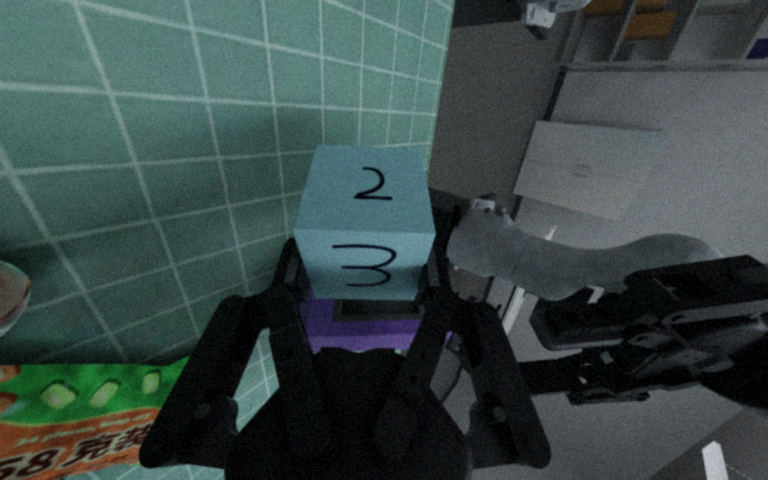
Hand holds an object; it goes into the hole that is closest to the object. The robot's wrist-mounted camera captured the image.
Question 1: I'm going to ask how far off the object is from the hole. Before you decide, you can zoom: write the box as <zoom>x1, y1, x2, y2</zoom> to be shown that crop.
<zoom>240, 170, 480, 410</zoom>
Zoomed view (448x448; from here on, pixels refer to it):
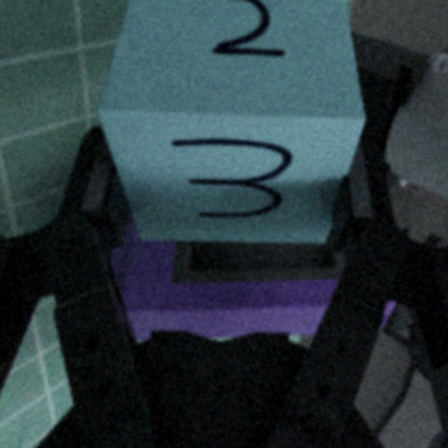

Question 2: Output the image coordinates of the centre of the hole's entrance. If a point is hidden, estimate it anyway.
(259, 199)

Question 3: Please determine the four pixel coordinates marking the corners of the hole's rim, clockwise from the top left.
(195, 142), (319, 141), (336, 267), (184, 270)

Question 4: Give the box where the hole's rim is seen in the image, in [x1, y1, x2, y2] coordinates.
[184, 141, 336, 270]

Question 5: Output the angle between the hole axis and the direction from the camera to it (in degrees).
33

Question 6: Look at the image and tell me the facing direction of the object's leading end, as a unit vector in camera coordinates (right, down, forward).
[-0.05, 0.62, 0.78]

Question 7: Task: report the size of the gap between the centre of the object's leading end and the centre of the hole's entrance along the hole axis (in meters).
0.049

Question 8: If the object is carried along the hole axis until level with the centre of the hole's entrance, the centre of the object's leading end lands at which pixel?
(239, 223)

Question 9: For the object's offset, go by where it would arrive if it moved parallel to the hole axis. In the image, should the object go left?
No

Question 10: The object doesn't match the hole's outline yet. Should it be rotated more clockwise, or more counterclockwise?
It should be rotated more counterclockwise.

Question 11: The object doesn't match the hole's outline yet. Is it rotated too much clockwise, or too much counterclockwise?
It's rotated too much clockwise.

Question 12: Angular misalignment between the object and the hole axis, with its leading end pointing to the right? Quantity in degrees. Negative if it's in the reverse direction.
-1

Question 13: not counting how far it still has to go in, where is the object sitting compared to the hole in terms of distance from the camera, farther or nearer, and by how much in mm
nearer, 13 mm

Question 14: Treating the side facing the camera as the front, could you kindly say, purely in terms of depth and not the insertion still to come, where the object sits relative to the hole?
In front of it

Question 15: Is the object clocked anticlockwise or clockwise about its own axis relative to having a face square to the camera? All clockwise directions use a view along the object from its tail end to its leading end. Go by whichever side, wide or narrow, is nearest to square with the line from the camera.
Clockwise

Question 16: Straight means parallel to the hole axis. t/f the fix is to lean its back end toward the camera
false
